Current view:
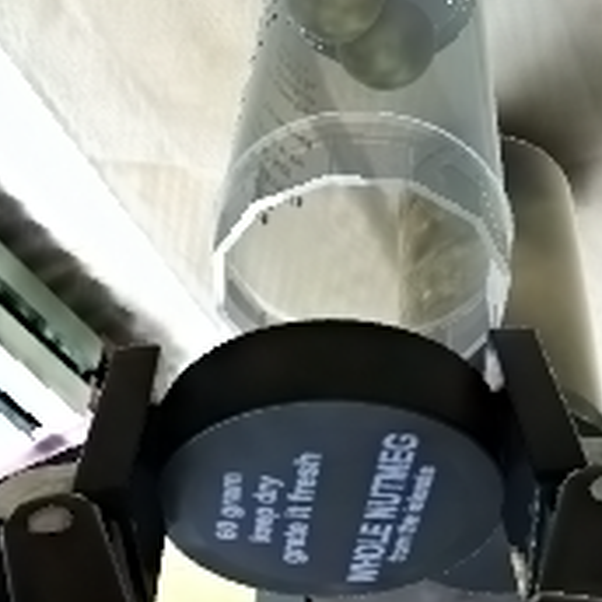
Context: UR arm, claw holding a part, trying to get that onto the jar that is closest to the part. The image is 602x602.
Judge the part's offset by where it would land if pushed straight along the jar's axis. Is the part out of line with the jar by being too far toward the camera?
No
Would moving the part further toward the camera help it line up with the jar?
Yes
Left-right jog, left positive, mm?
-4 mm
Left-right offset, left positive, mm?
4 mm
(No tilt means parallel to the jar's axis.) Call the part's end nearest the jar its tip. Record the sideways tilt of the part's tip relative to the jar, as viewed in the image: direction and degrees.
Left, 4°
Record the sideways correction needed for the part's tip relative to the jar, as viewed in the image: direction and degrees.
Right, 4°
